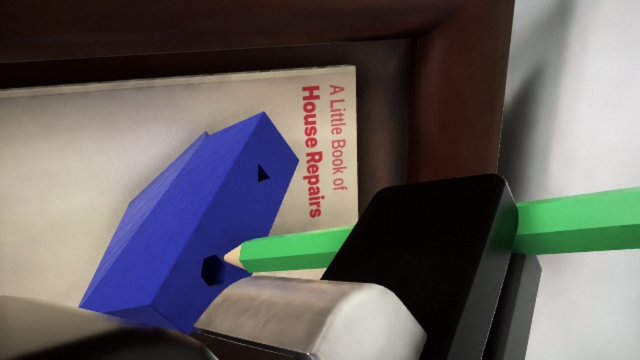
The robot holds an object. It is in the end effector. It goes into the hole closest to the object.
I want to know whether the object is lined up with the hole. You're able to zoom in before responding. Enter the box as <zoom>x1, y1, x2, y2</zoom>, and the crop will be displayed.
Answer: <zoom>110, 180, 290, 360</zoom>
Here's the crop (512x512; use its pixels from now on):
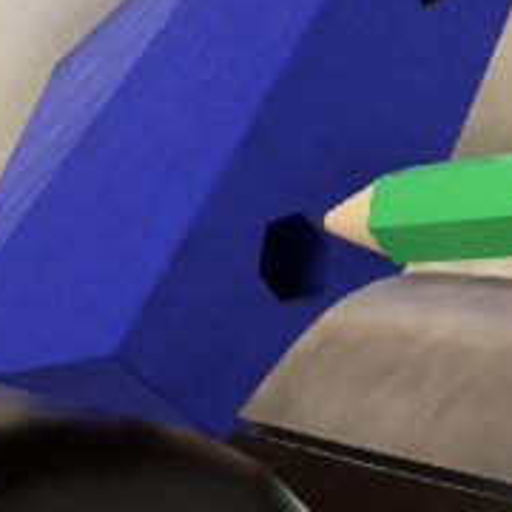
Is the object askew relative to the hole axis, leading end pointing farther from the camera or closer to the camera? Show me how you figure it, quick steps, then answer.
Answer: If it were straight, the object would be seen about 45° from end-on
It's seen about 38° from end-on
Its tail end leans 45 - 38 = 7° closer to the camera, so its leading end points farther from the camera
So: Farther
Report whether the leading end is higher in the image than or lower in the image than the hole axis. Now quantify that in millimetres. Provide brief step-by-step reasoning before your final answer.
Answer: Leading end at [313, 223], hole at [295, 260]
Gap along the axis ≈ 6.3 mm
Pushed straight in, it lands at [261, 235]
Its miss has a component of 31.0 px up in the image
Scale that way ≈ 11.44 px/mm
Offset = 31.0 / 11.44 = 2.7 mm
So: Higher, 2.7 mm
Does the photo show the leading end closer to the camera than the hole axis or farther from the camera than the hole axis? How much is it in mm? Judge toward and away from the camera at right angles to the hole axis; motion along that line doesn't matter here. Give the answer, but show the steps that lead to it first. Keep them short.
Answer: Leading end at [313, 223], hole at [295, 260]
Gap along the axis ≈ 6.3 mm
Pushed straight in, it lands at [261, 235]
Its miss has a component of 28.8 px closer to the camera
Scale that way ≈ 8.56 px/mm
Offset = 28.8 / 8.56 = 3.4 mm
So: Closer, 3.4 mm
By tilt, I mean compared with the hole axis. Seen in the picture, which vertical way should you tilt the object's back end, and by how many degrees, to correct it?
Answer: Up, 5°
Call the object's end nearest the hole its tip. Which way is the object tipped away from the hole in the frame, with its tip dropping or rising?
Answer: rising
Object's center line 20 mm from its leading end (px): [482, 206]
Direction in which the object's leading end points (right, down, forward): [-0.77, 0.18, 0.61]
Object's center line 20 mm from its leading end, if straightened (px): [501, 180]
